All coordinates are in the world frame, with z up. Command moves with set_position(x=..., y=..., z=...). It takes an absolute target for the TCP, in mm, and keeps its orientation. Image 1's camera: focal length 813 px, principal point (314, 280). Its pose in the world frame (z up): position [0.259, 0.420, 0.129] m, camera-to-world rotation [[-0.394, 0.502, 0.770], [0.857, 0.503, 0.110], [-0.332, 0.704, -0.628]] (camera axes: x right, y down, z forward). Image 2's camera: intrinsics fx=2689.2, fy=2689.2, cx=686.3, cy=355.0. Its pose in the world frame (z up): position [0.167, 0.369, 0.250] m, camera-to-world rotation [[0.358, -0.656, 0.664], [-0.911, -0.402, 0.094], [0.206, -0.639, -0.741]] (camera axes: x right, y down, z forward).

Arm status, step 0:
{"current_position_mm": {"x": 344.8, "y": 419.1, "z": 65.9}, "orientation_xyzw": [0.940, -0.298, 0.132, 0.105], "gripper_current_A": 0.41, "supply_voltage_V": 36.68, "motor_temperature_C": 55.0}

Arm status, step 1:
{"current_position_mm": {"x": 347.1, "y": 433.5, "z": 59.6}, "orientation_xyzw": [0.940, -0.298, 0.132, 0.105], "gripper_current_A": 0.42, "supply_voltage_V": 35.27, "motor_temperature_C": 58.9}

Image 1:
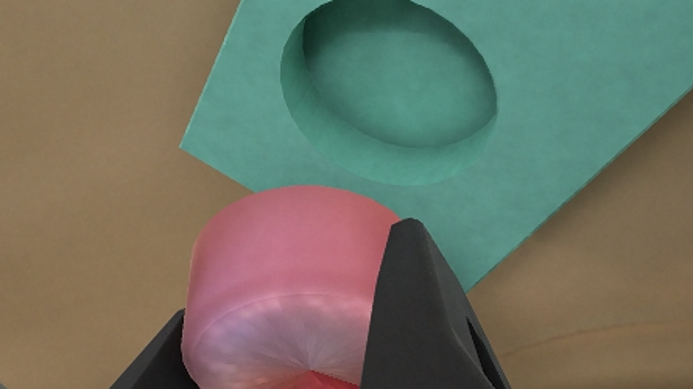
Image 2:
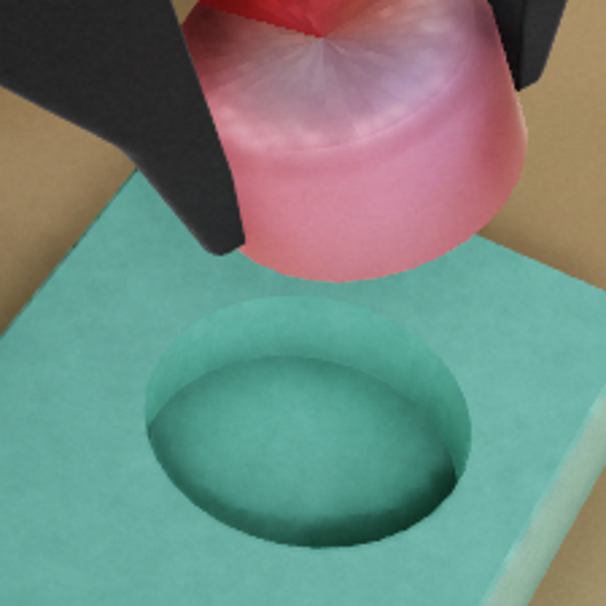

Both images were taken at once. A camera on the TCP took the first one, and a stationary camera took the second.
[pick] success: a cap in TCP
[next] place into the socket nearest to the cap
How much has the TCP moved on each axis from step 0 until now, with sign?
{"x": 2.3, "y": 14.4, "z": -6.3}

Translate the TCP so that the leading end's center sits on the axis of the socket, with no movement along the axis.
set_position(x=336.5, y=431.3, z=59.6)

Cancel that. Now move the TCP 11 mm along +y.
set_position(x=347.1, y=444.5, z=59.6)
